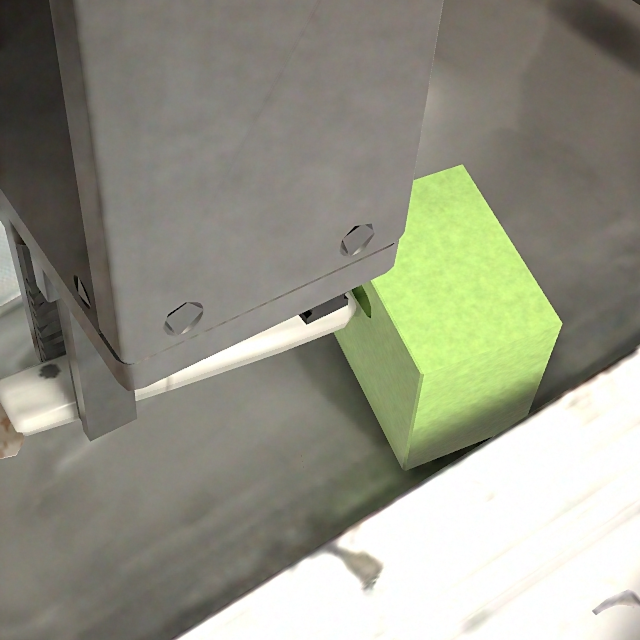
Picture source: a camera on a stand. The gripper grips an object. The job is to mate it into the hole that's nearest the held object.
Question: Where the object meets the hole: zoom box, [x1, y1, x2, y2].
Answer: [280, 240, 420, 380]
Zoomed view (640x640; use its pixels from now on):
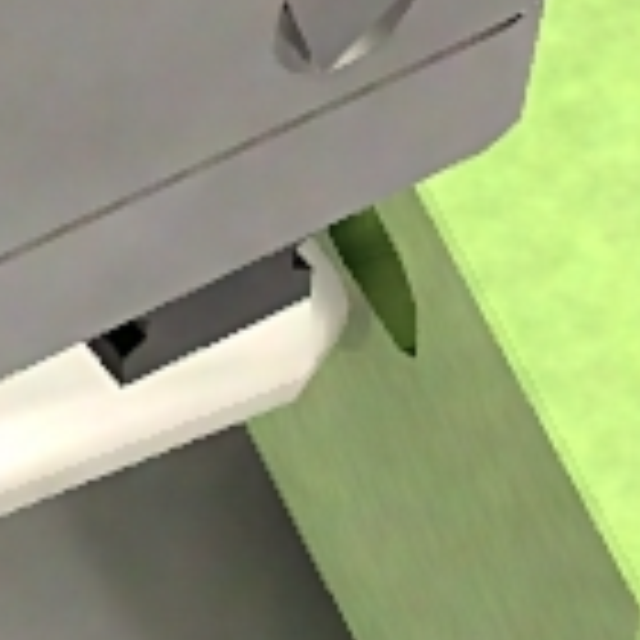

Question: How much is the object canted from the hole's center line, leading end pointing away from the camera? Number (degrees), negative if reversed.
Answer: 15

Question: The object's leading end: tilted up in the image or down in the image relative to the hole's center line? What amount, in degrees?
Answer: 0 degrees
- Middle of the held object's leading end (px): (296, 239)
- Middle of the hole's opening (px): (345, 208)
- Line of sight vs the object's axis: 60 degrees
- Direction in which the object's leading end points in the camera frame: [0.83, -0.29, 0.47]
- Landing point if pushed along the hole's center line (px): (341, 223)
